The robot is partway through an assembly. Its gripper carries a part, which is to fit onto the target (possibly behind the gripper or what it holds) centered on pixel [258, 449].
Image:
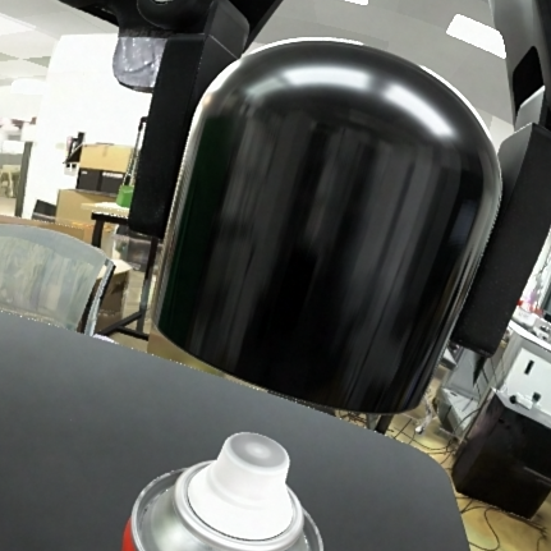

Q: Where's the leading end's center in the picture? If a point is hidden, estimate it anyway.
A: (291, 339)
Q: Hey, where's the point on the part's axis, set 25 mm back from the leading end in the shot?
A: (332, 210)
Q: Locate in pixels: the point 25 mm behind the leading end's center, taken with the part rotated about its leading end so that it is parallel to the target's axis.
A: (331, 210)
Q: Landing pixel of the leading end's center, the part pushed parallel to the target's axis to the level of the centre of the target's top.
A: (253, 455)
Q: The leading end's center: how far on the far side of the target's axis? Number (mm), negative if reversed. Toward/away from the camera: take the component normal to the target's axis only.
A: -2.8
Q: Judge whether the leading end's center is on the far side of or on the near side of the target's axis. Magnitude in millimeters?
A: near side, 2.8 mm
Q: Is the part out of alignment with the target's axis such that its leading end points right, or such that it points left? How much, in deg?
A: left, 0.3 deg
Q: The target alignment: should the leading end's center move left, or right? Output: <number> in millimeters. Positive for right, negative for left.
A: +0.7
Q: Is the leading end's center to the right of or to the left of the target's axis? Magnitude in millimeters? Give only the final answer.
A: left, 0.7 mm
